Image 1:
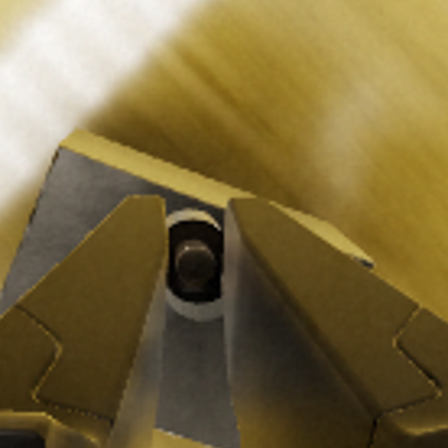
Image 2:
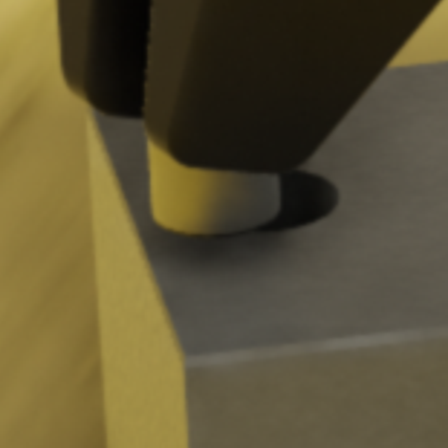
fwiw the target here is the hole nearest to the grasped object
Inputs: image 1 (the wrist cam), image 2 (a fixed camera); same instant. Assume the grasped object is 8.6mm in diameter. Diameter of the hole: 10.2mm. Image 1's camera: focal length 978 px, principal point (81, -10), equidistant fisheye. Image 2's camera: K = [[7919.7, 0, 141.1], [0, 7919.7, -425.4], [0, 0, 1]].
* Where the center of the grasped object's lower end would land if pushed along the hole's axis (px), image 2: (217, 228)
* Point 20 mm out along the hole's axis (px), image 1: (215, 322)
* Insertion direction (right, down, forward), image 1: [0.06, 0.08, 1.00]
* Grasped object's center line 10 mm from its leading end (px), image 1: (194, 261)
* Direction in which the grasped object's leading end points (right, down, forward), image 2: [0.05, 0.95, 0.32]
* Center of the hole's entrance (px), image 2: (264, 199)
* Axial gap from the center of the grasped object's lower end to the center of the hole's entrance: 0.11 cm
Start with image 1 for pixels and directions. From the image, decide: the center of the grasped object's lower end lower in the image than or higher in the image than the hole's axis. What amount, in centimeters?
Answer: 0.49 cm higher
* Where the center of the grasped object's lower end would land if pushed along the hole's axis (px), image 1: (187, 242)
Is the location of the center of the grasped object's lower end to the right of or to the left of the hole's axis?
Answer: Left
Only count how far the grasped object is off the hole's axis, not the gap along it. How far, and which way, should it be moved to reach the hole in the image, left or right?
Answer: 2.0 mm right
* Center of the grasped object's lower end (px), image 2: (216, 214)
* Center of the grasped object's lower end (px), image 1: (188, 243)
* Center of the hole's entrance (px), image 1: (203, 280)
